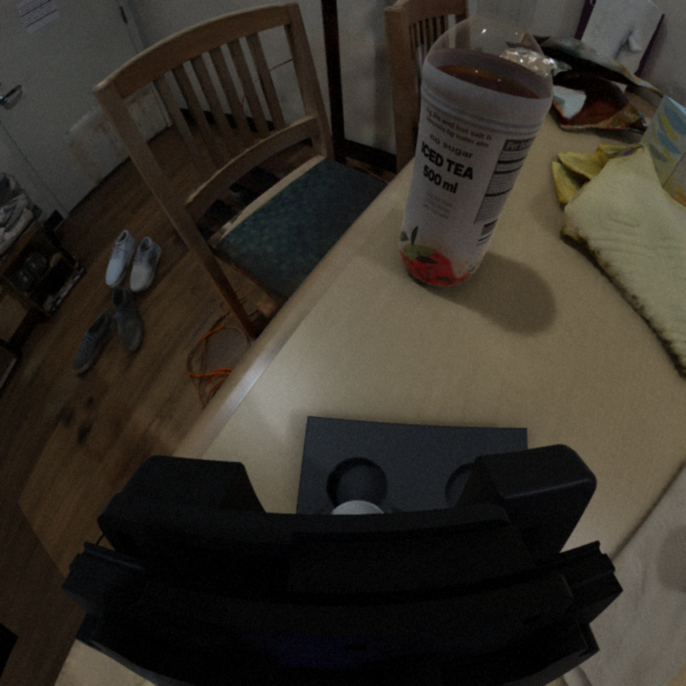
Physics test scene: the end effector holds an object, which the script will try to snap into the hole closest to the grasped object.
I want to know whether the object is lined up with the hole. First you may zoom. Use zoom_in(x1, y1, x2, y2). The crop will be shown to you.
zoom_in(250, 410, 450, 610)
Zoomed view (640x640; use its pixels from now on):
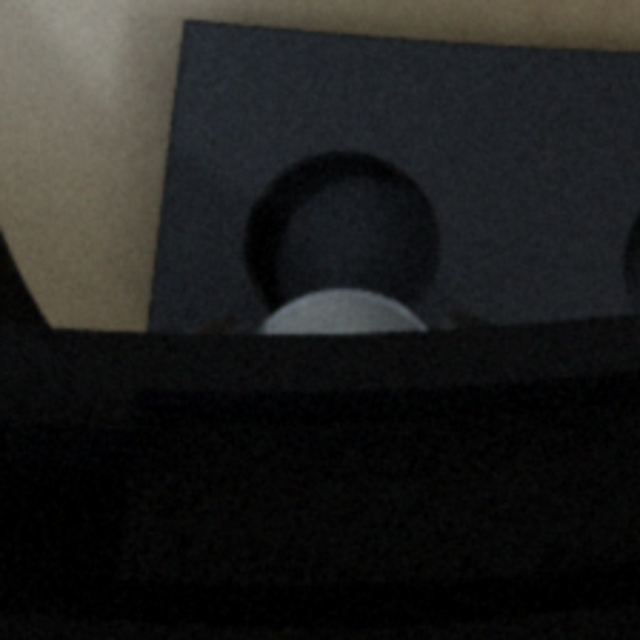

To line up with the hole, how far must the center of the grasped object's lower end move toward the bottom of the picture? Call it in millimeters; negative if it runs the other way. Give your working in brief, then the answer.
Leading end at (343, 381), hole at (342, 246)
Gap along the axis ≈ 10.8 mm
Pushed straight in, it lands at (343, 372)
Its miss has a component of 126.6 px toward the bottom of the picture
Scale that way ≈ 5.73 px/mm
Offset = 126.6 / 5.73 = 22.1 mm
So: -22.1
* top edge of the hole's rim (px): (341, 150)
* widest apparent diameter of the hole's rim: 197 px
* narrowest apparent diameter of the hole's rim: 189 px
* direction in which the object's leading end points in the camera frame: [0.04, 0.23, 0.97]
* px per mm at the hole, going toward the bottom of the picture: 5.8
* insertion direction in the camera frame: [0.04, 0.40, 0.91]
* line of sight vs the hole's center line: 1°
